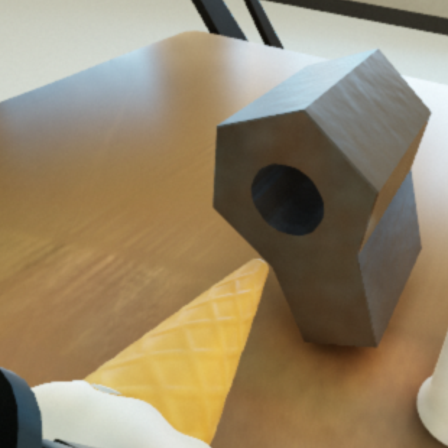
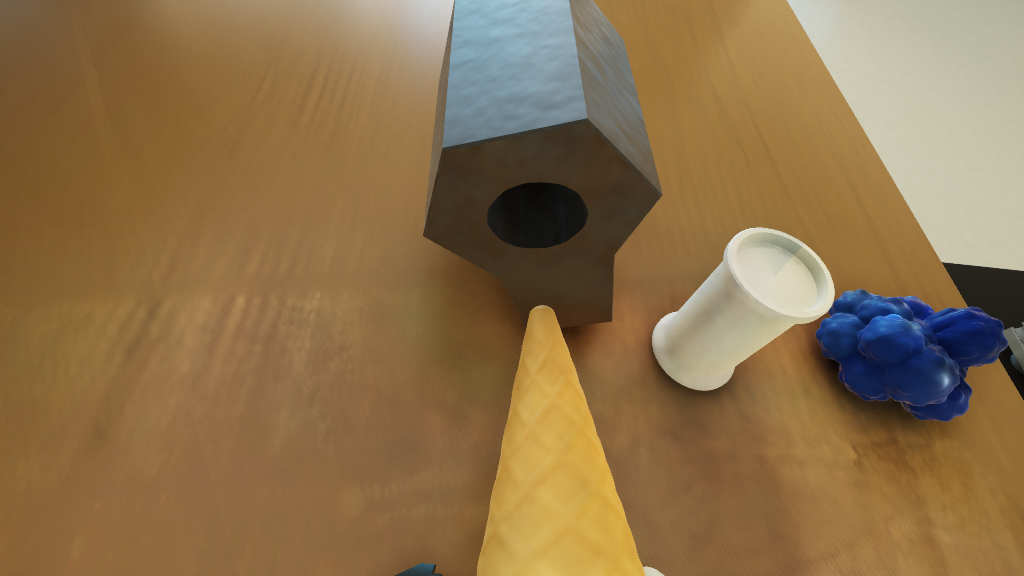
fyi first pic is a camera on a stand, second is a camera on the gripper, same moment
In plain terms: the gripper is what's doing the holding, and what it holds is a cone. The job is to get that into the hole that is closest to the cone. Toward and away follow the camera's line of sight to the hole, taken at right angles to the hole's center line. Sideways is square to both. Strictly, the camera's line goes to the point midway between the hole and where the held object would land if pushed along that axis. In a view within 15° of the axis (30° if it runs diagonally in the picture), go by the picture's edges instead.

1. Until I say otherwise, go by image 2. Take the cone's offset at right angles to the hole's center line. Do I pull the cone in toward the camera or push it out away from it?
Pull it in toward the camera, 8.9 mm.
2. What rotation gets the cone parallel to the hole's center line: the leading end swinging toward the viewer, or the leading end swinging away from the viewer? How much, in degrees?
4 degrees away
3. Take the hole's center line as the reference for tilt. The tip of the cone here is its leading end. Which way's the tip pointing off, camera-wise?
Toward the camera.
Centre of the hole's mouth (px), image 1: [286, 201]
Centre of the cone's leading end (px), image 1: [261, 263]
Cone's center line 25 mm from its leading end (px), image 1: [213, 329]
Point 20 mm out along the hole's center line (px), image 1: [252, 238]
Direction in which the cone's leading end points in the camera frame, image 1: [0.37, -0.62, 0.69]
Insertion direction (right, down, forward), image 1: [0.39, -0.57, 0.72]
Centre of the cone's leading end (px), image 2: [541, 307]
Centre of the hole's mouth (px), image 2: [537, 218]
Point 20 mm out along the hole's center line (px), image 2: [541, 291]
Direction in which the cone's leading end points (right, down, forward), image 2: [-0.03, -0.88, 0.48]
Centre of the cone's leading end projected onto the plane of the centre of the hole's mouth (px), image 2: [537, 241]
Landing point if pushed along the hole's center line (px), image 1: [291, 227]
